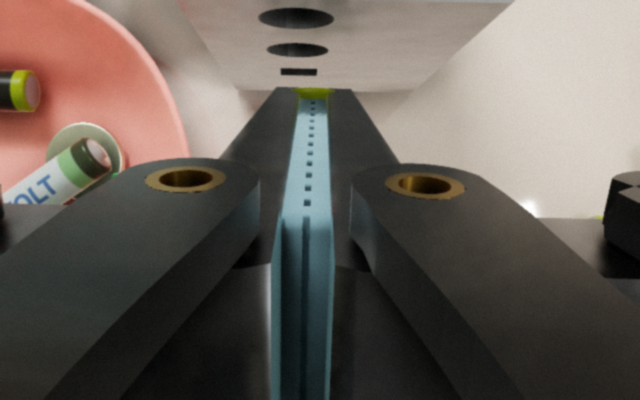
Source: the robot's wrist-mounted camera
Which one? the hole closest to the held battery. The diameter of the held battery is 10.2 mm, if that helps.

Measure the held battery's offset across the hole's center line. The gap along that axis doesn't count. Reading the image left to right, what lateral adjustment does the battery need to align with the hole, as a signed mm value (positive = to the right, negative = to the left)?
-3 mm
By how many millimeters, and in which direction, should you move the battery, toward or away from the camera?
4 mm away from the camera
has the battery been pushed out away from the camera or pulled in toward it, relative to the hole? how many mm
pulled in toward the camera, 4 mm
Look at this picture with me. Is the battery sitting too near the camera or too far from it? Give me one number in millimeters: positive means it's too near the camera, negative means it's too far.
+4 mm
